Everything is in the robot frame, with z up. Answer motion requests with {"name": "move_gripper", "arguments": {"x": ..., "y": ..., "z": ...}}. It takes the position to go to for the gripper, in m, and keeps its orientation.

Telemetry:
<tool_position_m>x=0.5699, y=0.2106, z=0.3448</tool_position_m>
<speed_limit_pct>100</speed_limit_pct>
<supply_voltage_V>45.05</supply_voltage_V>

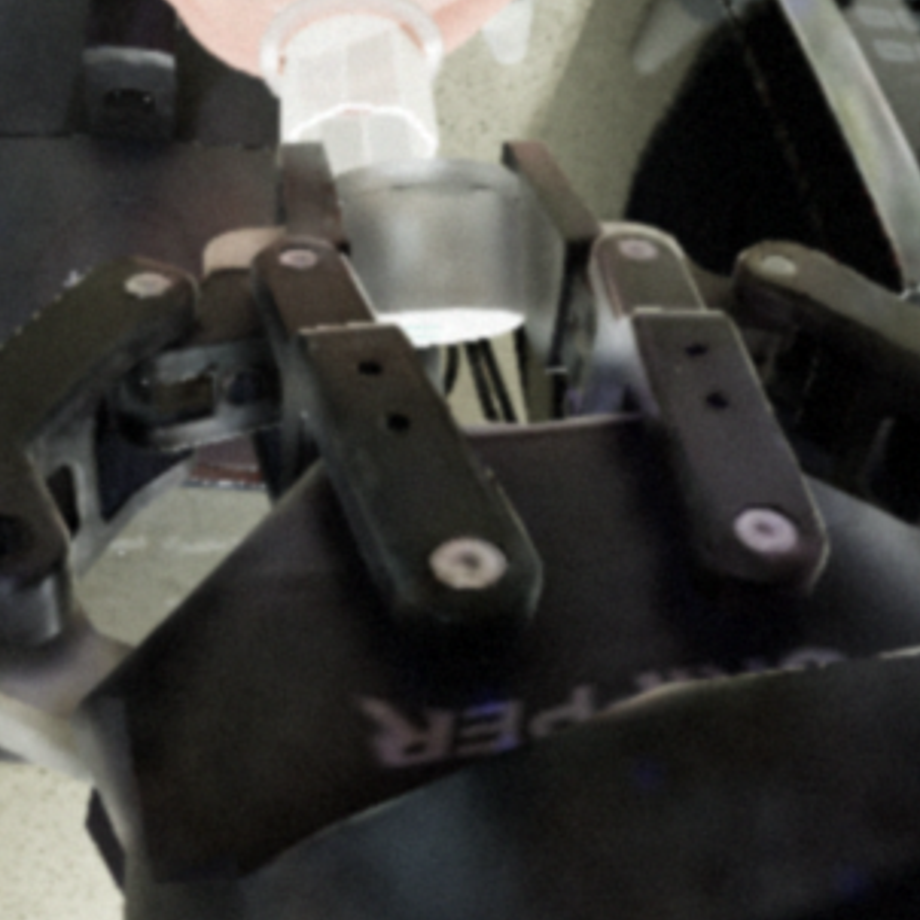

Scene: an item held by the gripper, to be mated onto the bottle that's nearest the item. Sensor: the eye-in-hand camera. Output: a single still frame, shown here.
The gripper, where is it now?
x=0.5699, y=0.2106, z=0.3448

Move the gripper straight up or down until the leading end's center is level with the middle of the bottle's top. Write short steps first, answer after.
Now at x=0.5699, y=0.2106, z=0.3448
Move by x=0.0000, y=0.0000, z=-0.0085
x: 0.5699 + 0.0000 = 0.5699
y: 0.2106 + 0.0000 = 0.2106
z: 0.3448 - 0.0085 = 0.3363
Answer: {"name": "move_gripper", "arguments": {"x": 0.5699, "y": 0.2106, "z": 0.3363}}
